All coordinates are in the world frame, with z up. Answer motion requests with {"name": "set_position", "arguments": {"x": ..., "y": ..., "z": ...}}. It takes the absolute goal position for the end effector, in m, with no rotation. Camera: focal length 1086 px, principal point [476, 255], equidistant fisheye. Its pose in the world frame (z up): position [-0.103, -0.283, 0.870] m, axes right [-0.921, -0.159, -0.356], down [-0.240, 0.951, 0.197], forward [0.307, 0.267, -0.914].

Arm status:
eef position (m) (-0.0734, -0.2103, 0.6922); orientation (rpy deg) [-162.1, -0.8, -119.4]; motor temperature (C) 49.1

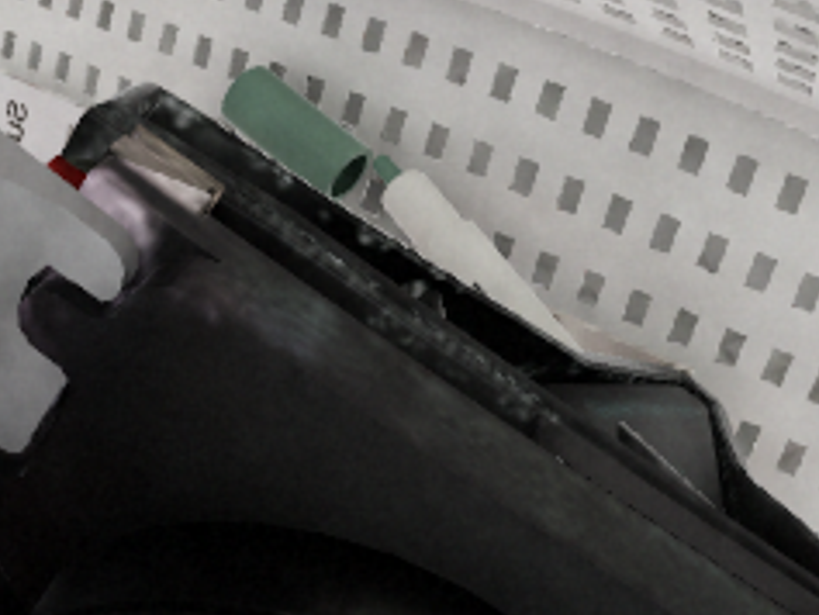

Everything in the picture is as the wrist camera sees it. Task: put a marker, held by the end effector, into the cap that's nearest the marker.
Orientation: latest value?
[-162.1, -0.8, -119.4]

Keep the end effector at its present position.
{"name": "set_position", "arguments": {"x": -0.0734, "y": -0.2103, "z": 0.6922}}
